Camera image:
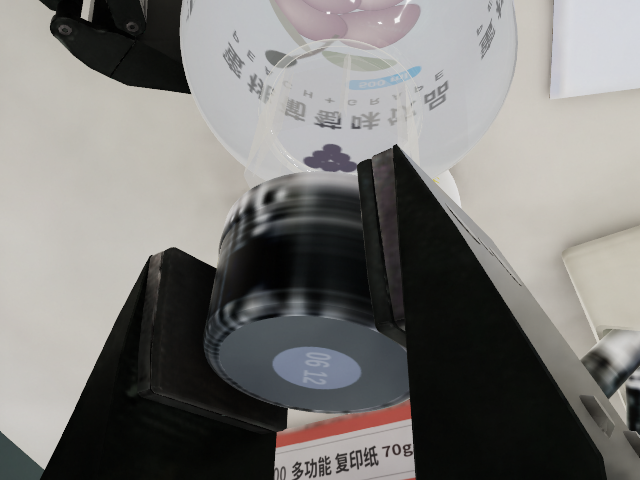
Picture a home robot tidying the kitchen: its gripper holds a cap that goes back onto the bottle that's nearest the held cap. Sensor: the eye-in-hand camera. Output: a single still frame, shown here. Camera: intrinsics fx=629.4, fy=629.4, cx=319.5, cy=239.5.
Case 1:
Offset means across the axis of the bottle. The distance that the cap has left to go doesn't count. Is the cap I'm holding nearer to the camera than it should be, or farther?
It's farther than it should be.
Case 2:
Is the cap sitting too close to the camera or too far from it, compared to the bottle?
Too far
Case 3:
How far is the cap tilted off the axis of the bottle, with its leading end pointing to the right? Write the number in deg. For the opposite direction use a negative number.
1
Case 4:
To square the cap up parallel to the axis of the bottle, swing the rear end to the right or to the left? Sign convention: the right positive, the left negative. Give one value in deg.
1
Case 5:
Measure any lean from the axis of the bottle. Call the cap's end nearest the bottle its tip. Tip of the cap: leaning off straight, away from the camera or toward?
Toward
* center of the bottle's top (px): [332, 185]
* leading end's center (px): [329, 246]
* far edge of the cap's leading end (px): [324, 304]
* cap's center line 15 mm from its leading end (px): [319, 333]
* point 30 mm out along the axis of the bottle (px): [317, 349]
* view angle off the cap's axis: 52 degrees
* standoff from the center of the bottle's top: 6 mm
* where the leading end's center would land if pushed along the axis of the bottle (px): [332, 221]
